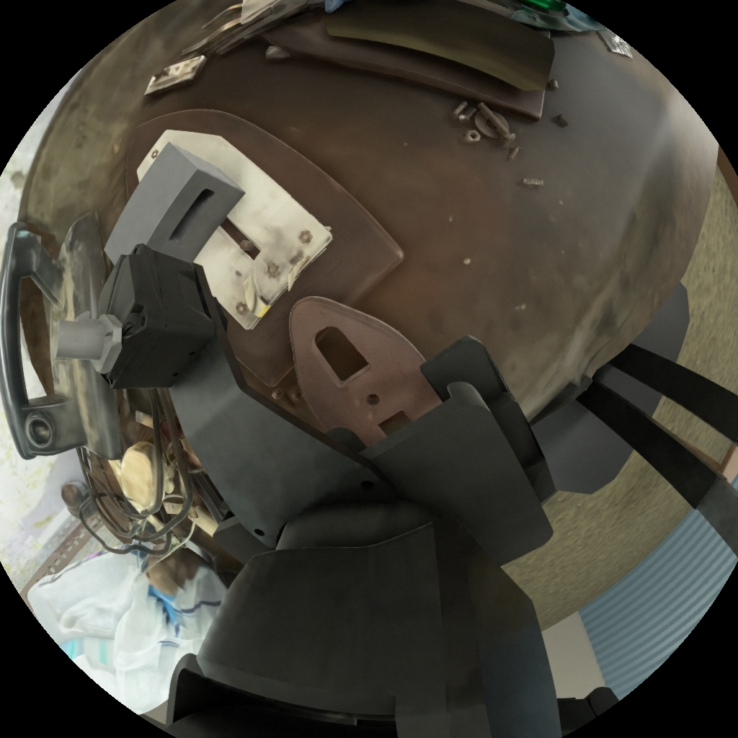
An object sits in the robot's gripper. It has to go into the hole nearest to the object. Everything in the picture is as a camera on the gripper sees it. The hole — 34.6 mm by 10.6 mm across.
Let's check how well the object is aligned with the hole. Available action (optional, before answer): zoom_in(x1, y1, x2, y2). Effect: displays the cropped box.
zoom_in(90, 10, 550, 470)
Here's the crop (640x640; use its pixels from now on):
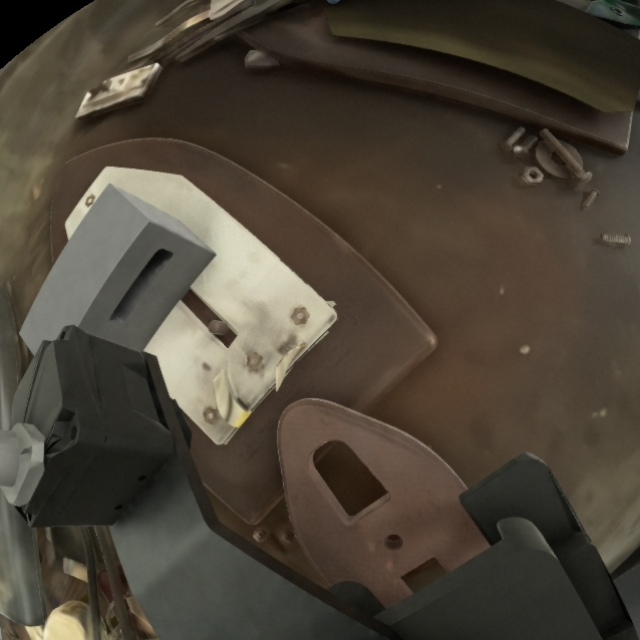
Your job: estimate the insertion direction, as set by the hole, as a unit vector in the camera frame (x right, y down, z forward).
[-0.69, -0.69, -0.20]
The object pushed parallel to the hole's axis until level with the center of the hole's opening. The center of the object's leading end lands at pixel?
(173, 286)
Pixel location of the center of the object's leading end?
(290, 404)
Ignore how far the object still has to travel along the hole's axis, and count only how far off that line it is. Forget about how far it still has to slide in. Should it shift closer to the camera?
Yes
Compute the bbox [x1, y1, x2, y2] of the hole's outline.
[106, 247, 174, 323]
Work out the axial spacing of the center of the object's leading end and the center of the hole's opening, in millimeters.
74.4
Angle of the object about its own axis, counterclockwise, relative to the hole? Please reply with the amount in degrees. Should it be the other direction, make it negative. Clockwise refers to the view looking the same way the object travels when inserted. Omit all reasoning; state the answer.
-1
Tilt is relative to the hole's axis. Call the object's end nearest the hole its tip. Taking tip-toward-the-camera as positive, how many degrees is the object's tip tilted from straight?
4 degrees
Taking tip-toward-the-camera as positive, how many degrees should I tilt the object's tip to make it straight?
-4 degrees
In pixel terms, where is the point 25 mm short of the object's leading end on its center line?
(329, 455)
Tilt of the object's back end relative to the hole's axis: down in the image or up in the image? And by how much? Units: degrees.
7° down
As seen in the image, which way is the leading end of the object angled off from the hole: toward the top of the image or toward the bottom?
top
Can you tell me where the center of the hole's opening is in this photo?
(139, 286)
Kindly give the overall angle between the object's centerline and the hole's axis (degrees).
8
